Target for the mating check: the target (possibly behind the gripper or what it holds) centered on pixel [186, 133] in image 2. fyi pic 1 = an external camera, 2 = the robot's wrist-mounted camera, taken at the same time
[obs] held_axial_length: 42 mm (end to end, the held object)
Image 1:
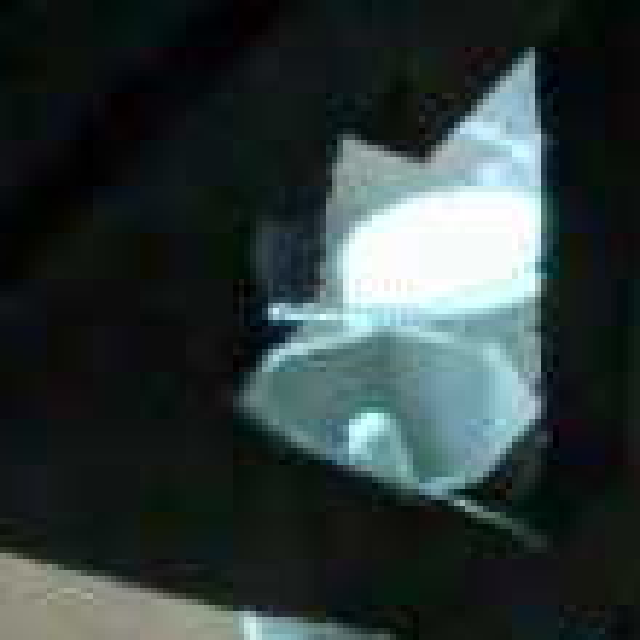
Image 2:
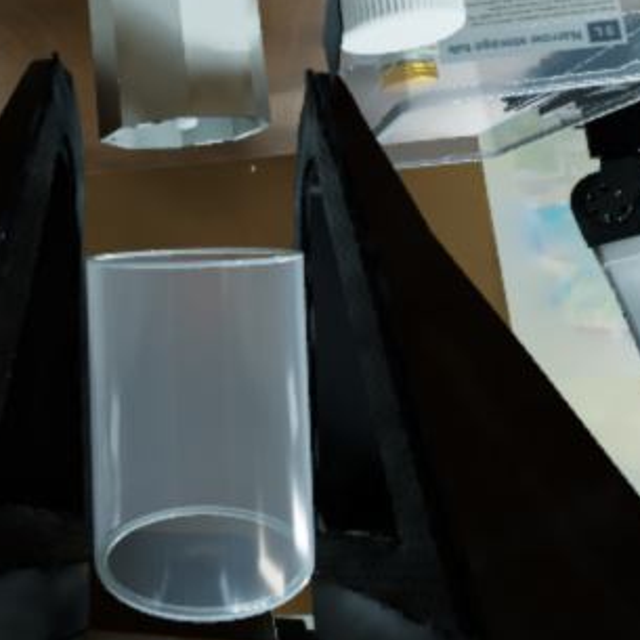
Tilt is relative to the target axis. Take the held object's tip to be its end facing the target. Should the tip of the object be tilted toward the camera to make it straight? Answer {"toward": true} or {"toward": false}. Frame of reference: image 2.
{"toward": false}

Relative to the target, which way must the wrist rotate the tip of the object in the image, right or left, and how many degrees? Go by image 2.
Left, 3.6 degrees
